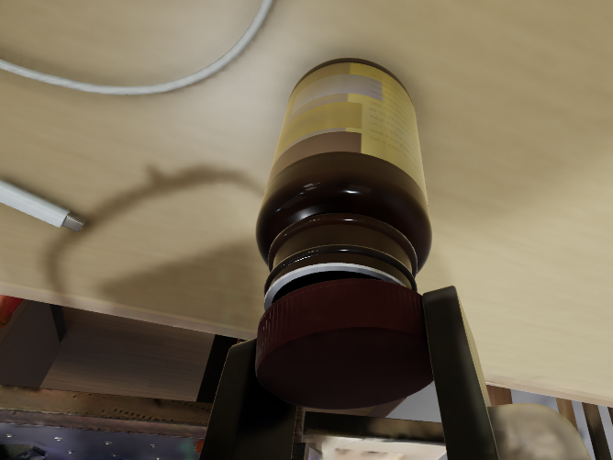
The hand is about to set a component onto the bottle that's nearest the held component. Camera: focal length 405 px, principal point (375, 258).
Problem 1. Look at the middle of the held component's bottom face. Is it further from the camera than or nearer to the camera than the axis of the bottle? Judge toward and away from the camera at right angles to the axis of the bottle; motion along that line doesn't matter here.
further

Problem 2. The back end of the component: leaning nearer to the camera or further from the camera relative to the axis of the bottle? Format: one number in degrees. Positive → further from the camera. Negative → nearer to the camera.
0

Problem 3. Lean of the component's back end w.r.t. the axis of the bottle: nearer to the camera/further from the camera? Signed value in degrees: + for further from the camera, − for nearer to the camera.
0

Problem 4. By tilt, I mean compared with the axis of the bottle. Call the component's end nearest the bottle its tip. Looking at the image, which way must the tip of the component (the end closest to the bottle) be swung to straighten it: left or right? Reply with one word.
right

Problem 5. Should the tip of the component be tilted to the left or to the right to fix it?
The tip should be tilted to the right.

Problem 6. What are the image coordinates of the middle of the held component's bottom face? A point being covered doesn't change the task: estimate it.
(349, 332)

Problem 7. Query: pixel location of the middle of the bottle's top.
(340, 314)

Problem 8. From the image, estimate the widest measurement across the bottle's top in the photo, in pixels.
153 px

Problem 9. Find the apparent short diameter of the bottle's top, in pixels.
85 px

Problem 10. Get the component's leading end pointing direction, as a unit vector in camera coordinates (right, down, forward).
[-0.09, -0.76, 0.65]

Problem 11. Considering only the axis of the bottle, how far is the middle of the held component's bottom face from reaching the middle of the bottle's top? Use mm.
3.1 mm

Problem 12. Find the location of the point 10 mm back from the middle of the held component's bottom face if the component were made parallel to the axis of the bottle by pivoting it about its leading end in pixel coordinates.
(347, 372)

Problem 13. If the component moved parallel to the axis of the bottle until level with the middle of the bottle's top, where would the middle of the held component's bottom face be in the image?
(349, 321)

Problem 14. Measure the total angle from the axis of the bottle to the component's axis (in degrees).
5°
